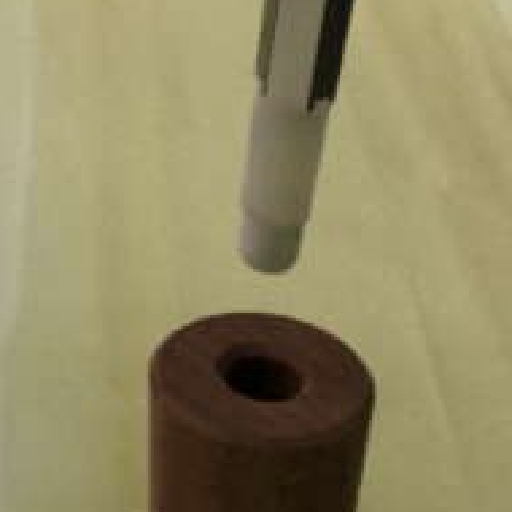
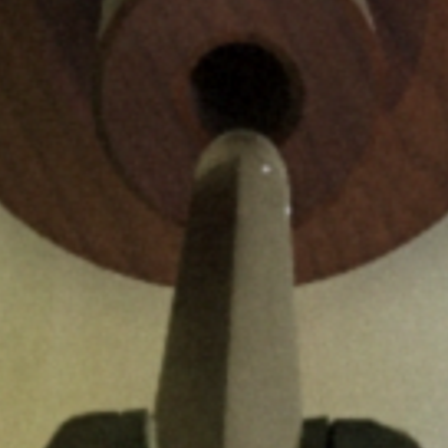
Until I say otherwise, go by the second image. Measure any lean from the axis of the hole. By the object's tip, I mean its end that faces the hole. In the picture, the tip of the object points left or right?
right
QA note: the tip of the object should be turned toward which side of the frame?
Left
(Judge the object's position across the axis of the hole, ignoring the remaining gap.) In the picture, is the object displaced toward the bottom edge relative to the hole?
Yes
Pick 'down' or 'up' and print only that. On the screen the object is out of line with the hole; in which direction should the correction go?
up
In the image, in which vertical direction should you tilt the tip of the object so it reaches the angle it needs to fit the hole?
Up
